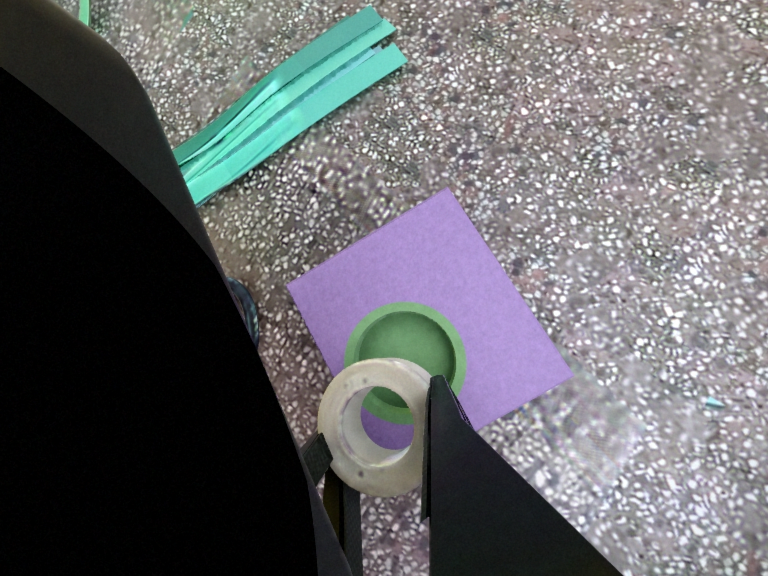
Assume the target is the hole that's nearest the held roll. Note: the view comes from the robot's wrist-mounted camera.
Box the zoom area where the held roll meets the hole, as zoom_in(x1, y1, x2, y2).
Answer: zoom_in(280, 260, 580, 560)
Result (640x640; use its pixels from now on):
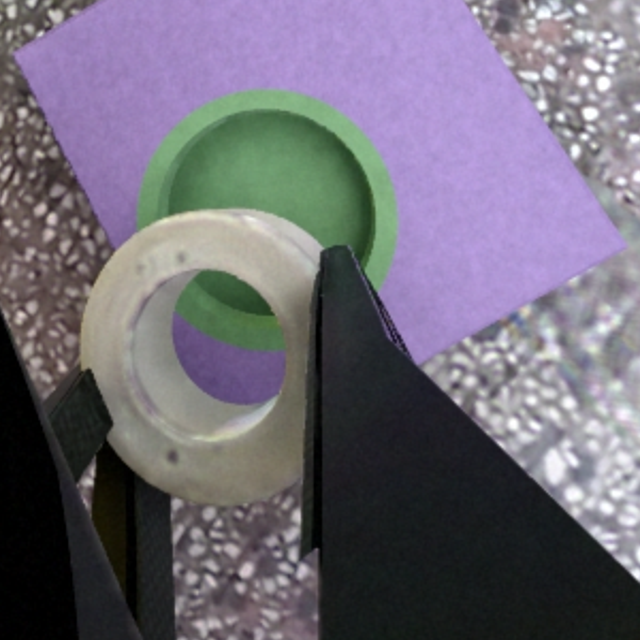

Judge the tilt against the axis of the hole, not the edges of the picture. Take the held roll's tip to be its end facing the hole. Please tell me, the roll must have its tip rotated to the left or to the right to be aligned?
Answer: To the left.

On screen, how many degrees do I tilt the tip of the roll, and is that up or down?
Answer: 4°, up

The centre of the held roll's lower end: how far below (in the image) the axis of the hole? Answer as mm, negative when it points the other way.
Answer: +17.6

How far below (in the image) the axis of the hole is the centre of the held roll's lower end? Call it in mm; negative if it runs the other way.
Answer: +17.6
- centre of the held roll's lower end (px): (238, 330)
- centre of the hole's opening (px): (264, 216)
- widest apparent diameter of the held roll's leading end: 255 px
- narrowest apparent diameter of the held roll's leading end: 231 px
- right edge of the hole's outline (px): (376, 218)
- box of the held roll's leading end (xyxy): [126, 208, 361, 461]
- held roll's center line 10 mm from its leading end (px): (220, 342)
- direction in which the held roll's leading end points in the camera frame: [0.30, 0.19, 0.94]
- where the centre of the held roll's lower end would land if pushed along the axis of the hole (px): (248, 305)
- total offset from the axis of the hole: 17.9 mm
